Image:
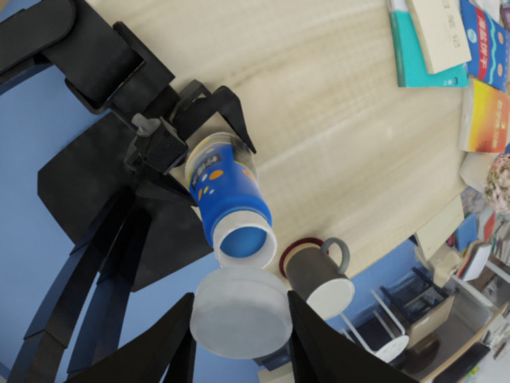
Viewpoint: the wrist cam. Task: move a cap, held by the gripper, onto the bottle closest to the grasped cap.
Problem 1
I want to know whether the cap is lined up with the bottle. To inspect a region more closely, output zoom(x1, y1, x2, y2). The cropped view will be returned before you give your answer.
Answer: zoom(150, 180, 320, 350)
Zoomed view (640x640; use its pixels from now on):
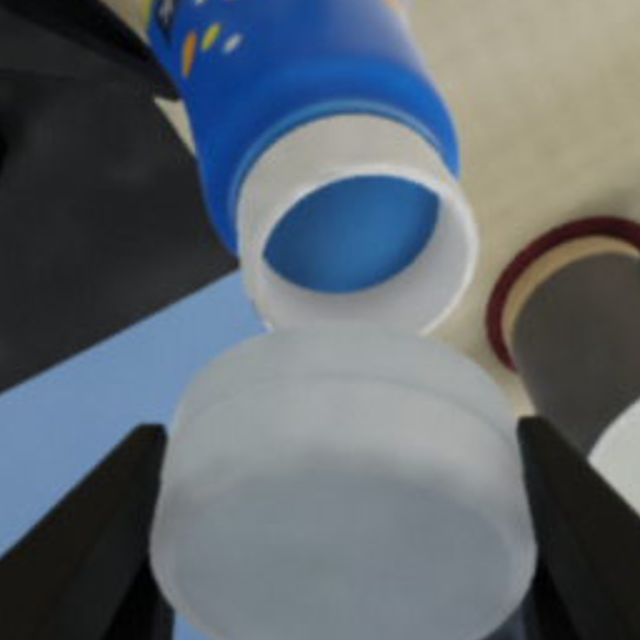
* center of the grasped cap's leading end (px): [343, 451]
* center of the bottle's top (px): [364, 266]
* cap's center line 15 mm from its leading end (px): [342, 548]
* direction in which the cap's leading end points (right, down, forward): [-0.03, -0.37, 0.93]
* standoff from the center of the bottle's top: 32.1 mm
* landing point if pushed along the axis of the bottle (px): [305, 299]
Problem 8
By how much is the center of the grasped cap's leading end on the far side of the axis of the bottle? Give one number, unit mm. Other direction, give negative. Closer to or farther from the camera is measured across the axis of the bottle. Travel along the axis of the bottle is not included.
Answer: 2.7
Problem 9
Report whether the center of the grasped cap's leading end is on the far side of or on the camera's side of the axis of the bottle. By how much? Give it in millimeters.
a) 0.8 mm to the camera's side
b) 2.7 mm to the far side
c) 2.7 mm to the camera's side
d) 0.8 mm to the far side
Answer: b
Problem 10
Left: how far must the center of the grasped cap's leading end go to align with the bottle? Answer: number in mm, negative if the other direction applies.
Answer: -9.5
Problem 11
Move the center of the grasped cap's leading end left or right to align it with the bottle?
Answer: right
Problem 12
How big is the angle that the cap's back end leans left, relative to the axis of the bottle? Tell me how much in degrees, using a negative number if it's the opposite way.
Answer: 10
